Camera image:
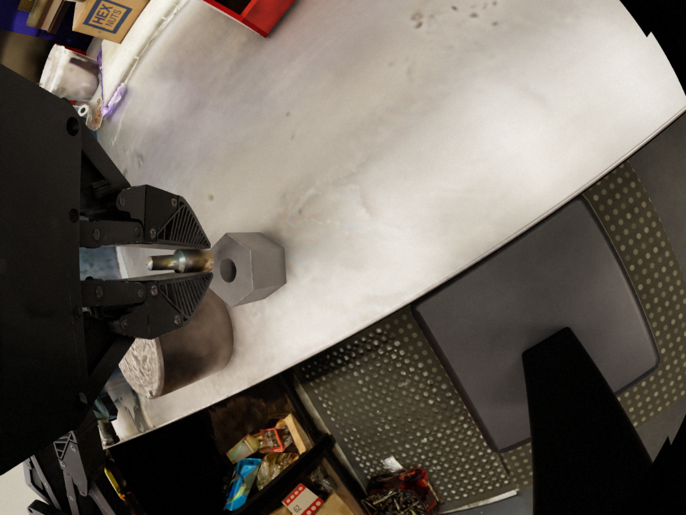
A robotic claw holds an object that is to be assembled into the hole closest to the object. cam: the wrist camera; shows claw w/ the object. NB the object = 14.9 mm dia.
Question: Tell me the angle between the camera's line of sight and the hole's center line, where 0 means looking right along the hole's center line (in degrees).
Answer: 47.4
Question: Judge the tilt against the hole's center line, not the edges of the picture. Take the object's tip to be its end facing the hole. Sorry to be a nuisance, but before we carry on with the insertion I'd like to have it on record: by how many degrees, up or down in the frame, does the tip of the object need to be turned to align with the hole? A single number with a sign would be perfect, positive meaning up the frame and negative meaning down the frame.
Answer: +2.4°
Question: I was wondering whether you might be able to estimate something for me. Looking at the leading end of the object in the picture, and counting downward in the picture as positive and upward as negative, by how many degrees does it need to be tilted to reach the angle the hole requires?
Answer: -2.4°
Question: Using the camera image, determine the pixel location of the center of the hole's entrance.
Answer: (227, 270)
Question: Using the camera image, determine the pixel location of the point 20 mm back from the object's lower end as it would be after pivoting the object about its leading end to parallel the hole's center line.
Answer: (181, 263)
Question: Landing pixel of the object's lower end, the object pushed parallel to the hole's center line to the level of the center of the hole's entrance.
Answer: (219, 259)
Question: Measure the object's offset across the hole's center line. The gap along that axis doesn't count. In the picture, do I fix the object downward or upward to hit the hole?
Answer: Fix it downward in the picture.
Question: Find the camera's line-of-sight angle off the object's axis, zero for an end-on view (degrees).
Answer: 52.5
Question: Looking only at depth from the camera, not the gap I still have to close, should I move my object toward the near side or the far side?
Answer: Toward the near side.
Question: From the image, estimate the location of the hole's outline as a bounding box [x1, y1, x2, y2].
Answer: [219, 258, 236, 282]
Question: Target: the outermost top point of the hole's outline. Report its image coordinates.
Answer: (226, 258)
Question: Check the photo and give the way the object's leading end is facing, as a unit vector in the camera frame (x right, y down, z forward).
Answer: [0.48, -0.03, 0.88]
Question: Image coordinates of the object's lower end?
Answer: (206, 260)
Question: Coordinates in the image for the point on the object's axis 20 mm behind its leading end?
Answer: (180, 261)
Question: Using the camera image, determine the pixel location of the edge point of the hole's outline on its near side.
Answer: (236, 269)
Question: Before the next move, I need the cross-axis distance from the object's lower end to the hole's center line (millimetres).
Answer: 10.7
